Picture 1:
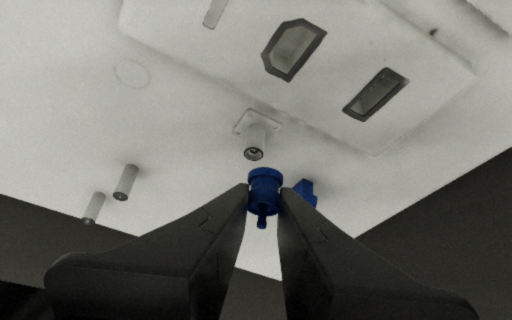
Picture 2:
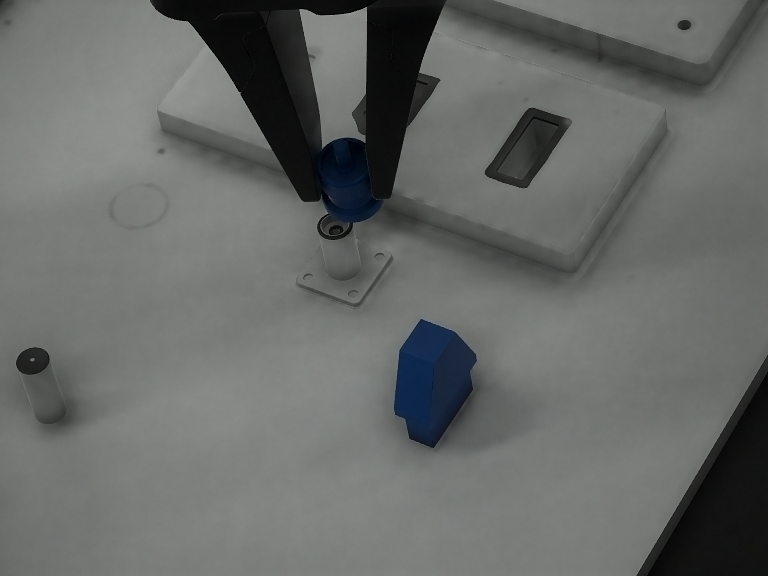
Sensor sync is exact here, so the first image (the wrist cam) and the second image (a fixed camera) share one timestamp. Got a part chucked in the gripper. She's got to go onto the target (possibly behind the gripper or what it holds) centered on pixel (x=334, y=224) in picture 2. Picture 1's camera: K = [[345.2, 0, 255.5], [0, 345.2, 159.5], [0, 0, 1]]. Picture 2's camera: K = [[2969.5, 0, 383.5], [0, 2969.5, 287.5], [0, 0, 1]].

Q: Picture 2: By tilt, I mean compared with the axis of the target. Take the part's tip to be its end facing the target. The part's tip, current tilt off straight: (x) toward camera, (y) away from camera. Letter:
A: y

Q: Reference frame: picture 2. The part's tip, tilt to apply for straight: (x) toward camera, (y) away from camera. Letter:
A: x

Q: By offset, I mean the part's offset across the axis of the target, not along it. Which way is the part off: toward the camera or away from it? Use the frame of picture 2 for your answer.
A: Toward the camera, 1.9 mm.

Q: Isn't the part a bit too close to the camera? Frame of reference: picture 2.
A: Yes

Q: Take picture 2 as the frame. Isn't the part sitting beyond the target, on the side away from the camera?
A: No

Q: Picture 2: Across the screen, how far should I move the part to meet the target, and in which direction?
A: 5.7 mm to the left

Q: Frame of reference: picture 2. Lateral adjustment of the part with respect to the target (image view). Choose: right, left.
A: Left

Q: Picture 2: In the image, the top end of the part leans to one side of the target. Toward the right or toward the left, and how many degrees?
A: Toward the left, 2°
